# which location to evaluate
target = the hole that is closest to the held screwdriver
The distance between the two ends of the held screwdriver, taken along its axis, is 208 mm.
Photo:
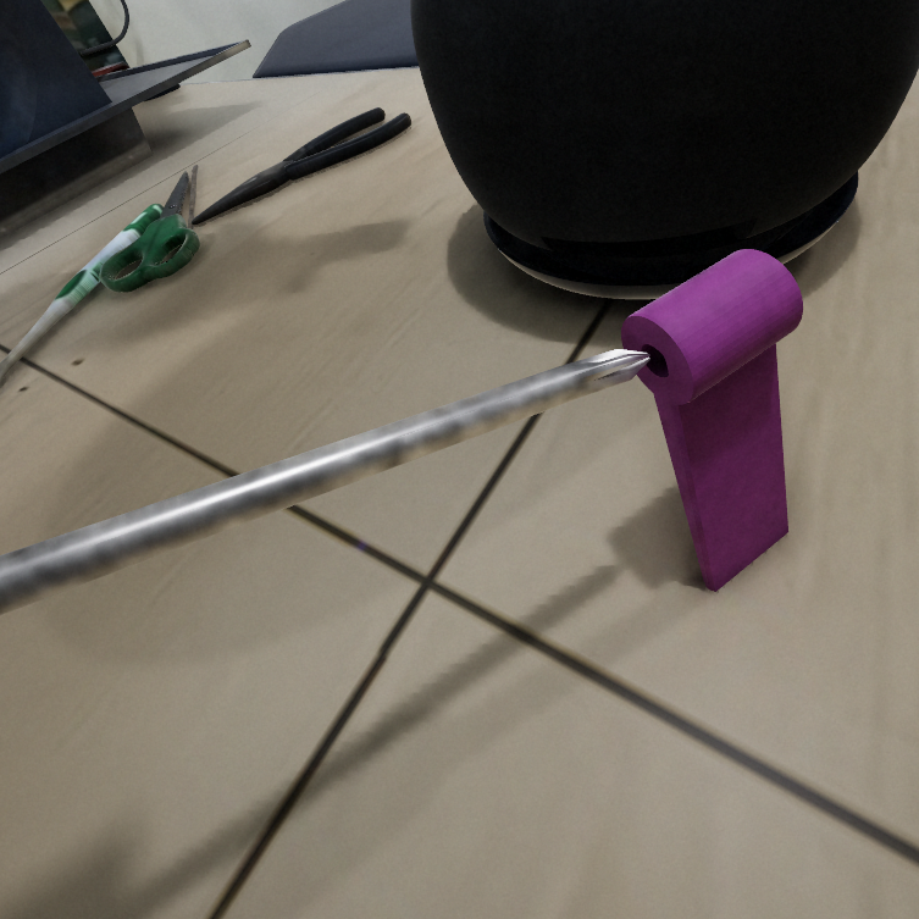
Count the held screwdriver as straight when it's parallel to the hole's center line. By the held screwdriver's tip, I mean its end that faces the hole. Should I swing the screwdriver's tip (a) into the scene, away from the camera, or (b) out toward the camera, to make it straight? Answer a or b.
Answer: b
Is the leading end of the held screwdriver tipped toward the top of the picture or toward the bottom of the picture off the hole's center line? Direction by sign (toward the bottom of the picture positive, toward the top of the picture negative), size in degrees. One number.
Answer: 10
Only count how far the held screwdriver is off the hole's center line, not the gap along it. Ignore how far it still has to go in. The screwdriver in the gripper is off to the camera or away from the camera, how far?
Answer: To the camera, 1.0 mm.
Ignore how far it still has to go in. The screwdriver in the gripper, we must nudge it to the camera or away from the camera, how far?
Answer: Away from the camera, 1.0 mm.
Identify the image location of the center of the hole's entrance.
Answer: (654, 361)
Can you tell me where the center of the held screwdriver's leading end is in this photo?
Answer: (647, 356)
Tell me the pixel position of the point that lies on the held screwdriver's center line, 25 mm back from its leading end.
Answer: (514, 403)
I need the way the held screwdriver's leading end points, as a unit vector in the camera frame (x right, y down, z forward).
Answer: [0.87, -0.29, 0.39]
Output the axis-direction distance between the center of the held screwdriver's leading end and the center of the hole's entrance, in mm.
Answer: 1.1
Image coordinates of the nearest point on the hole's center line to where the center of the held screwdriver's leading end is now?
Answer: (649, 364)
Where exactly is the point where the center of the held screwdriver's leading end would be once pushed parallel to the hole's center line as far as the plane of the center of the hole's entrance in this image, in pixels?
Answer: (652, 352)
